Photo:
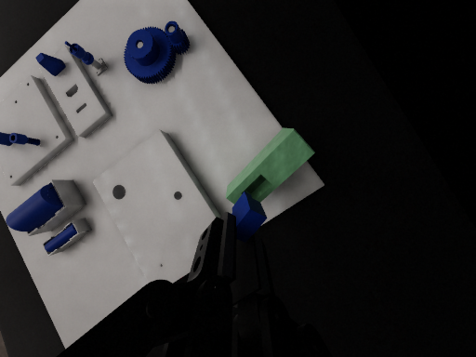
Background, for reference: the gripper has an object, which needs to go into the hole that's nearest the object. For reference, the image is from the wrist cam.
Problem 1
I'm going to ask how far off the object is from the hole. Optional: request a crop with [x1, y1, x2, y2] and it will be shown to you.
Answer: [180, 160, 280, 260]
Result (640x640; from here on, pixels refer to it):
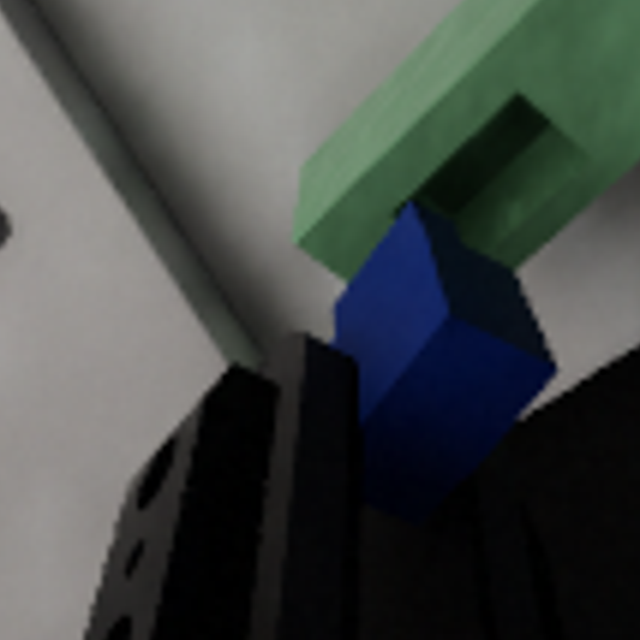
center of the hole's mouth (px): (490, 186)
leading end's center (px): (399, 269)
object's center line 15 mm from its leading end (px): (417, 349)
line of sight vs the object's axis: 33.0°
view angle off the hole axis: 27.0°
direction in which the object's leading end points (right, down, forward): [-0.09, -0.38, 0.92]
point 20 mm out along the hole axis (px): (518, 270)

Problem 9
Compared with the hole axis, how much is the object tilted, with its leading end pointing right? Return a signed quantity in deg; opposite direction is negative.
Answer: -3.9

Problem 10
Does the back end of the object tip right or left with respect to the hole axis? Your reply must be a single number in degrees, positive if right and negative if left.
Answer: 3.9

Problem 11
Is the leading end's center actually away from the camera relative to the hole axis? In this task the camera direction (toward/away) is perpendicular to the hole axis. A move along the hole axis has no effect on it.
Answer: yes

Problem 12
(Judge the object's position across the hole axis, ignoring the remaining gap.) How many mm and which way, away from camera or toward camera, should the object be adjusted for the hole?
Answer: 3.3 mm toward the camera.

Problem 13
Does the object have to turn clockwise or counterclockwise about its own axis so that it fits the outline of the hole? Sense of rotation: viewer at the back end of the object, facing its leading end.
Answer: clockwise
